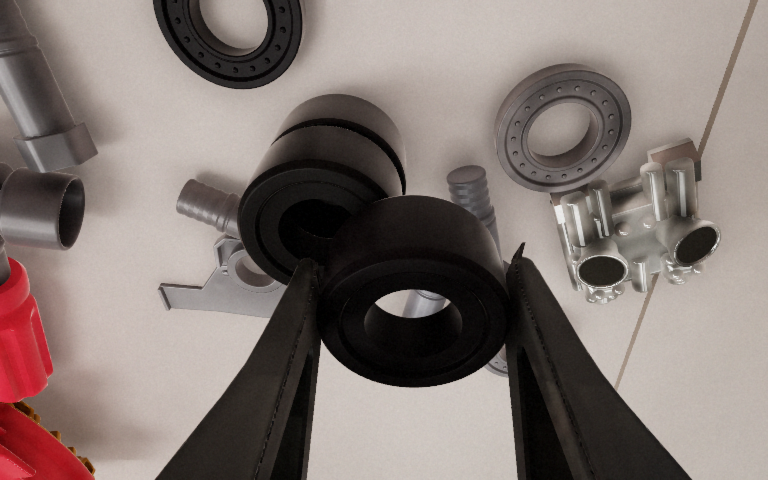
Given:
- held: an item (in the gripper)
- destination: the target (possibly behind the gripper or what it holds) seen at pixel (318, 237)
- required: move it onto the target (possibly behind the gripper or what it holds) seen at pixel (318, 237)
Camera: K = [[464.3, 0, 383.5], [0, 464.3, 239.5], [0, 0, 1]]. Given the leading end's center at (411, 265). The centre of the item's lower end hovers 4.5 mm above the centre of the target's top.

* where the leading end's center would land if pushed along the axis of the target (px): (411, 254)
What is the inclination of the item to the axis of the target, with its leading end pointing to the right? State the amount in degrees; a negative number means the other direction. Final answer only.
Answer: 0
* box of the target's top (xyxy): [238, 164, 399, 297]
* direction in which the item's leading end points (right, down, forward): [0.04, -0.59, 0.81]
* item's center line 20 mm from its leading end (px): (412, 320)
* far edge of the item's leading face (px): (401, 323)
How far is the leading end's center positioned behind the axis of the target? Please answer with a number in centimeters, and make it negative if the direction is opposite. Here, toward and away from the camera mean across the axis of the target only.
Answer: 0.25
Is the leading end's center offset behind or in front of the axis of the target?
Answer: behind
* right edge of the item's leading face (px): (494, 274)
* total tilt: 0°
